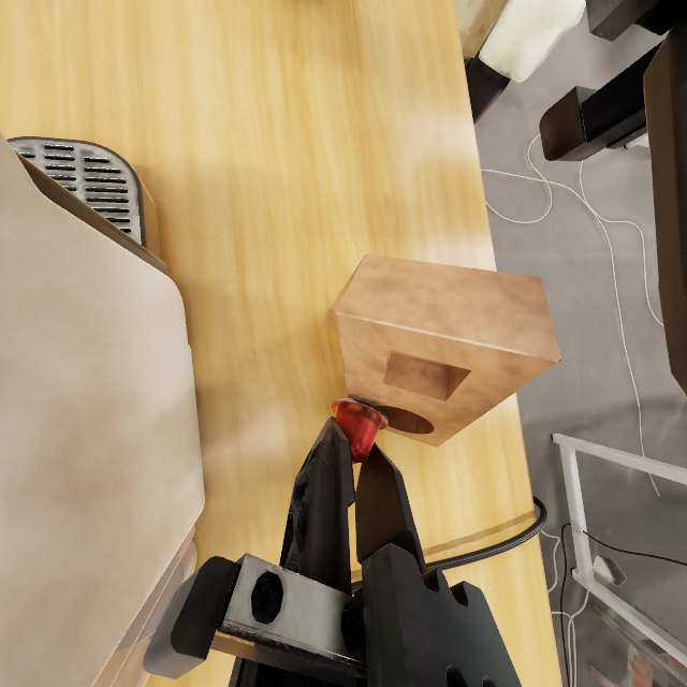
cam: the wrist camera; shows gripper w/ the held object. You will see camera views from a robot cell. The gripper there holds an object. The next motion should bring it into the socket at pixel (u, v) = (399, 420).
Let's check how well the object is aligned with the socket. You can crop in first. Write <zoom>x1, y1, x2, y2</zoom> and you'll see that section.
<zoom>250, 320, 460, 530</zoom>
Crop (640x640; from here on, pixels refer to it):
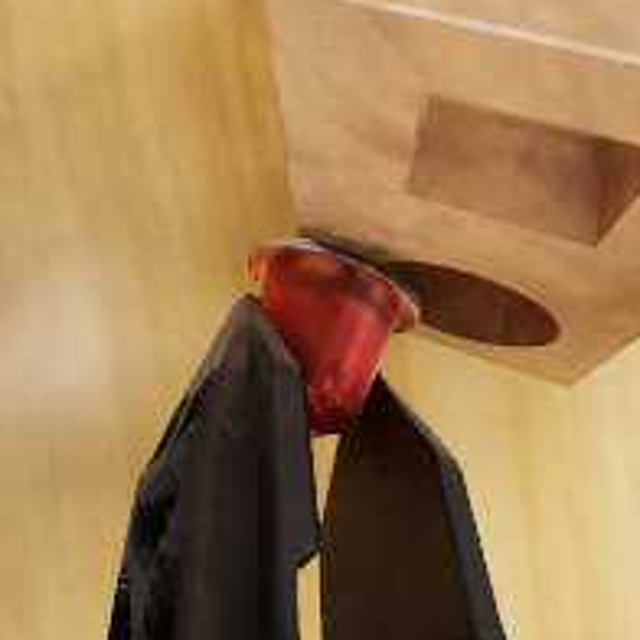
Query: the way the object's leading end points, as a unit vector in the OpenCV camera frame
[0.33, -0.72, 0.61]
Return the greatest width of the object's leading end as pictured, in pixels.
184
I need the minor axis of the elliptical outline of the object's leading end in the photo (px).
73
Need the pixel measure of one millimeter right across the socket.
5.3
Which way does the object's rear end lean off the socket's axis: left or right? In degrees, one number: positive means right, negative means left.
0.7
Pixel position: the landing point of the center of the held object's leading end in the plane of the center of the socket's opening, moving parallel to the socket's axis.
(337, 268)
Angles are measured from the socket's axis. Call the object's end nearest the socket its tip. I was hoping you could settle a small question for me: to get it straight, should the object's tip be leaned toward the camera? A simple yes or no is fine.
Yes
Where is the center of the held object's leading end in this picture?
(331, 285)
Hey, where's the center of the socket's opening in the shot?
(455, 306)
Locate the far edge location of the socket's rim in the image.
(441, 331)
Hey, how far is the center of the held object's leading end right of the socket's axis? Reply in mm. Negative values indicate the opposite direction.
-25
